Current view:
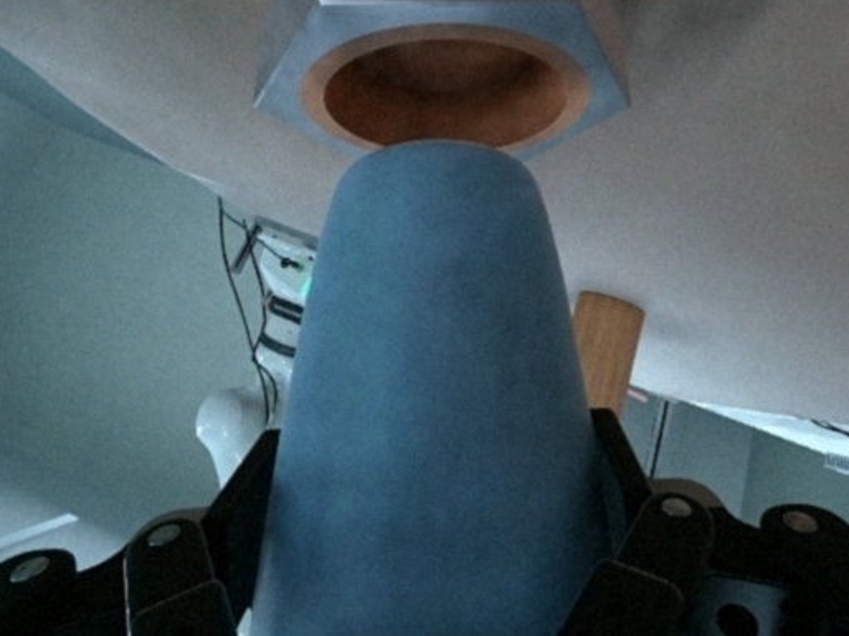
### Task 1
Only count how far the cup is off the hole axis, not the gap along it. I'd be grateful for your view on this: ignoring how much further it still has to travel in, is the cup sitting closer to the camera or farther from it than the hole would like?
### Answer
farther
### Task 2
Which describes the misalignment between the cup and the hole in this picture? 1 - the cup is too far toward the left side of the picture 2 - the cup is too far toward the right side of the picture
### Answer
1
